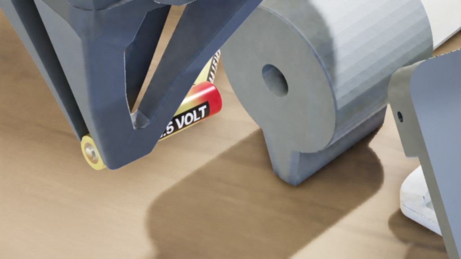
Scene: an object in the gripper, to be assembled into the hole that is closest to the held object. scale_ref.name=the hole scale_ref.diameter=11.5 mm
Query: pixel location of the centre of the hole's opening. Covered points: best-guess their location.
(275, 80)
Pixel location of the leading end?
(211, 96)
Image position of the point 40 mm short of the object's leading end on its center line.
(101, 148)
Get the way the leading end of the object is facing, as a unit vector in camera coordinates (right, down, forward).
[0.74, -0.37, 0.56]
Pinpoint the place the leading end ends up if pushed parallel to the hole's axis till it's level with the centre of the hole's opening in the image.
(271, 58)
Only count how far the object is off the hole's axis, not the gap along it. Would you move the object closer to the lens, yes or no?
No
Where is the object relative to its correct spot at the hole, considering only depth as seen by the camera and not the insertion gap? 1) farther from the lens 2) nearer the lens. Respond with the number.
2
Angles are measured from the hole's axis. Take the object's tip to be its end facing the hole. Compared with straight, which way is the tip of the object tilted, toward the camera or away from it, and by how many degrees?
Away from the camera, 5.1°
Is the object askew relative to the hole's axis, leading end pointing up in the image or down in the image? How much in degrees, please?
down, 5.8°
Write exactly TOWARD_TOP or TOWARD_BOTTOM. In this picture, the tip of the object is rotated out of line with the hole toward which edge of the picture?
TOWARD_BOTTOM
